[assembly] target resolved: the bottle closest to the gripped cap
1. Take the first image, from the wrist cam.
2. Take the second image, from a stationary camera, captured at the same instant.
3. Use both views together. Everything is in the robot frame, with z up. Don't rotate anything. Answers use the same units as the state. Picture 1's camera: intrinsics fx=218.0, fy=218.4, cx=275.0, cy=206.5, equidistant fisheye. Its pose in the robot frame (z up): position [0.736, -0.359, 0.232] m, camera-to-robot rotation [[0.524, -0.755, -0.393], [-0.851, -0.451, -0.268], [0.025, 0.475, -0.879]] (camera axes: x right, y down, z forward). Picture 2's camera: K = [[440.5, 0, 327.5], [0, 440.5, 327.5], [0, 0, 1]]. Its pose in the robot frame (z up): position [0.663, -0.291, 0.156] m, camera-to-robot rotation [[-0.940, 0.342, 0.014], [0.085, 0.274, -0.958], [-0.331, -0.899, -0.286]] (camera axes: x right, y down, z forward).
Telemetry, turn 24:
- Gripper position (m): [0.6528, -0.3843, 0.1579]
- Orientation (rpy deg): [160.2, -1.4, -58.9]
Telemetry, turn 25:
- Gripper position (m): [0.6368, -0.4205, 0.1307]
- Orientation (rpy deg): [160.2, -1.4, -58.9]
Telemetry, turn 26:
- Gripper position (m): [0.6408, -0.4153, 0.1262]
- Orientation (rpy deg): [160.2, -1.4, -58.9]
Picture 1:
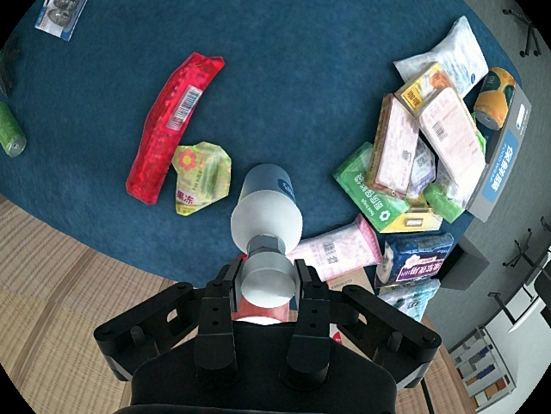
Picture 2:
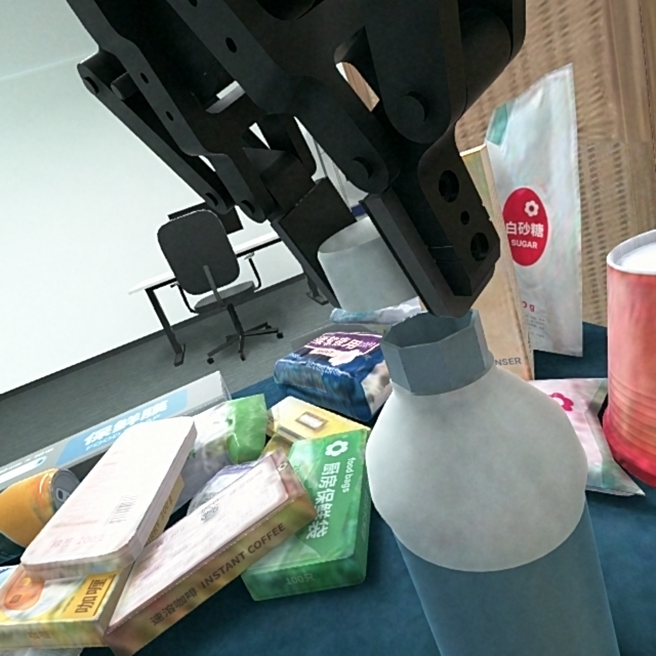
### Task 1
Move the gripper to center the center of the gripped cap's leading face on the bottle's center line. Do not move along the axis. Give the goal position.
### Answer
[0.6362, -0.4157, 0.1262]
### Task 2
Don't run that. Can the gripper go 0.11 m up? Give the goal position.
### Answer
[0.6408, -0.4153, 0.2362]
